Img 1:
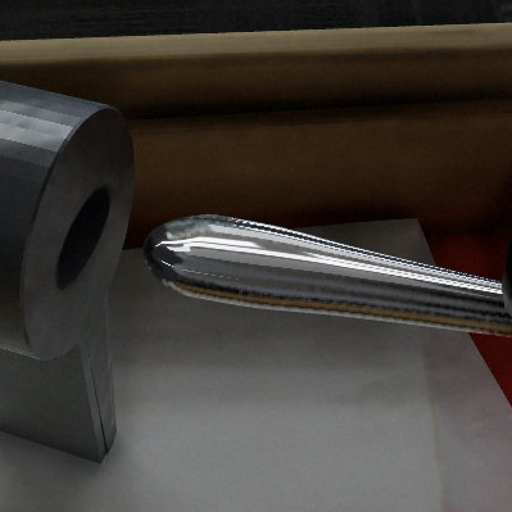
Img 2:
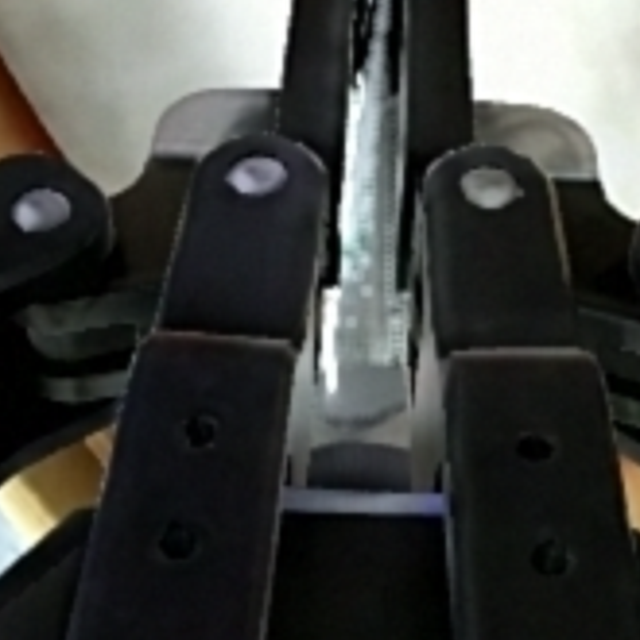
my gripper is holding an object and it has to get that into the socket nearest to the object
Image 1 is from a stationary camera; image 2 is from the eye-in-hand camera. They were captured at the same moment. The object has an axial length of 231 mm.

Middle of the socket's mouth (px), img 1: (84, 235)
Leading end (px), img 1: (145, 243)
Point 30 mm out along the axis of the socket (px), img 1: (217, 270)
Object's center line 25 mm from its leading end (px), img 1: (256, 265)
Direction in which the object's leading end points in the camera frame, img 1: [-0.93, -0.19, 0.32]
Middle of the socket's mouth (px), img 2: (369, 477)
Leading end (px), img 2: (350, 421)
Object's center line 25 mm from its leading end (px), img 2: (356, 331)
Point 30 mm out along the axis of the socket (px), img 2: (379, 365)
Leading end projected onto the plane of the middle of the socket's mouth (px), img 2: (347, 464)
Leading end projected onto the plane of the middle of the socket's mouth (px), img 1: (93, 230)
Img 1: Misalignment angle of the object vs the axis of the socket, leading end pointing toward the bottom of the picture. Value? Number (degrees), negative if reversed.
+3
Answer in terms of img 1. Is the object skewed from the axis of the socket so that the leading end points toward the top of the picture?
No
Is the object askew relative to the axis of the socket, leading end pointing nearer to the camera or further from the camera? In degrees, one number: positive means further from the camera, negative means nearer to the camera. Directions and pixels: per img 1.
+4
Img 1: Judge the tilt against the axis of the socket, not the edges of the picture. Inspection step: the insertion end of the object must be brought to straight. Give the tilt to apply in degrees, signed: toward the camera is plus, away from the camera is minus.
4°
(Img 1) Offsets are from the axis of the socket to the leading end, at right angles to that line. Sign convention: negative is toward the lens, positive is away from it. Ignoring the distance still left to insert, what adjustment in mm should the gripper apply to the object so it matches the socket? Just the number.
-4
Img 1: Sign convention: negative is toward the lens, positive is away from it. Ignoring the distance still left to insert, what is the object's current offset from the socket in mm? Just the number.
4
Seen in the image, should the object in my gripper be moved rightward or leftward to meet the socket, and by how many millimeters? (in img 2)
Rightward, 4 mm
